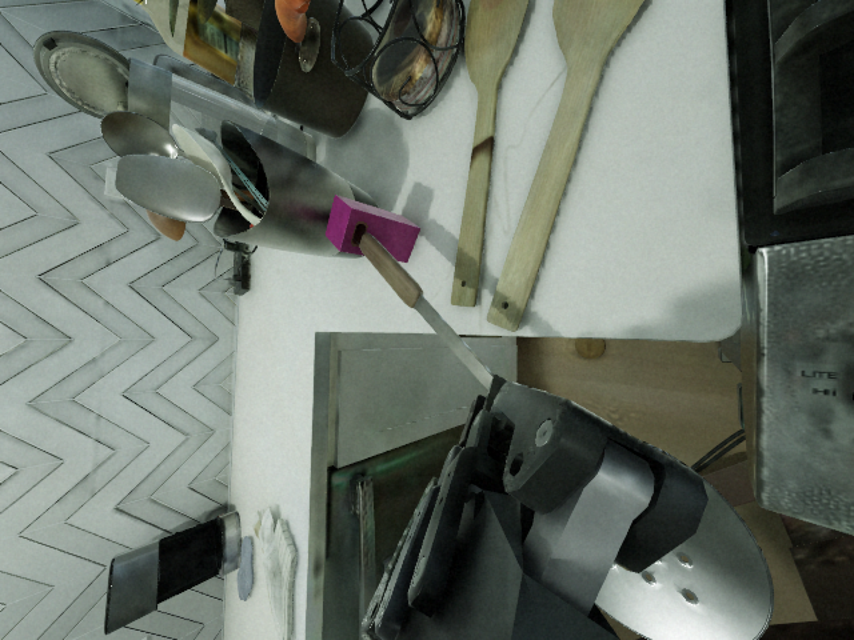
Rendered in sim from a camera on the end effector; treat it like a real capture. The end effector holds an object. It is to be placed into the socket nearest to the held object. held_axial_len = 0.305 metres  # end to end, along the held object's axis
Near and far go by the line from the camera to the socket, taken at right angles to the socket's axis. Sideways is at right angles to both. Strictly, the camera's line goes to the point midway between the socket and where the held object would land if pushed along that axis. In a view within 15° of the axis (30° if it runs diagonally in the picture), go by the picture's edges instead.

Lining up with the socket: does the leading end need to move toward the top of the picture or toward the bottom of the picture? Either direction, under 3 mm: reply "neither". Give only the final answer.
neither
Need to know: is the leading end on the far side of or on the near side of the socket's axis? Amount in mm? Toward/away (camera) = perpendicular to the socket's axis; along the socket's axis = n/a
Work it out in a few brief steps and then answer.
Leading end at (363, 239), socket at (359, 234)
Gap along the axis ≈ 3.8 mm
Pushed straight in, it lands at (362, 238)
Its miss has a component of 4.5 px to the far side
Scale that way ≈ 0.95 px/mm
Offset = 4.5 / 0.95 = 4.7 mm
Answer: far side, 4.7 mm
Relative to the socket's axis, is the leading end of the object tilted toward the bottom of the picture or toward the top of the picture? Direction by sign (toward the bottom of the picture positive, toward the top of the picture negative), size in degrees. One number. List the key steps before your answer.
Leading end at (363, 239)
50 mm back along its center line: (389, 267)
If it were straight, that would be at (388, 263)
The difference has a component of 3.2 px toward the bottom of the picture
At about 1.18 px/mm, that's 3.2 / 1.18 = 2.7 mm
Its rear end leans asin(2.7 / 50) = 3° that way, so its leading end points toward the top of the picture
Answer: -3
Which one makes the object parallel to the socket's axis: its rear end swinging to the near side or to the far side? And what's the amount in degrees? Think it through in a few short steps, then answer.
If it were straight, the object would be seen about 33° from end-on
It's seen about 37° from end-on
Its rear end leans 37 - 33 = 4° to the far side, so its leading end points to the near side
Answer: near side, 4°
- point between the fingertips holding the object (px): (499, 397)
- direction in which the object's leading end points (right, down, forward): [-0.56, -0.64, 0.53]
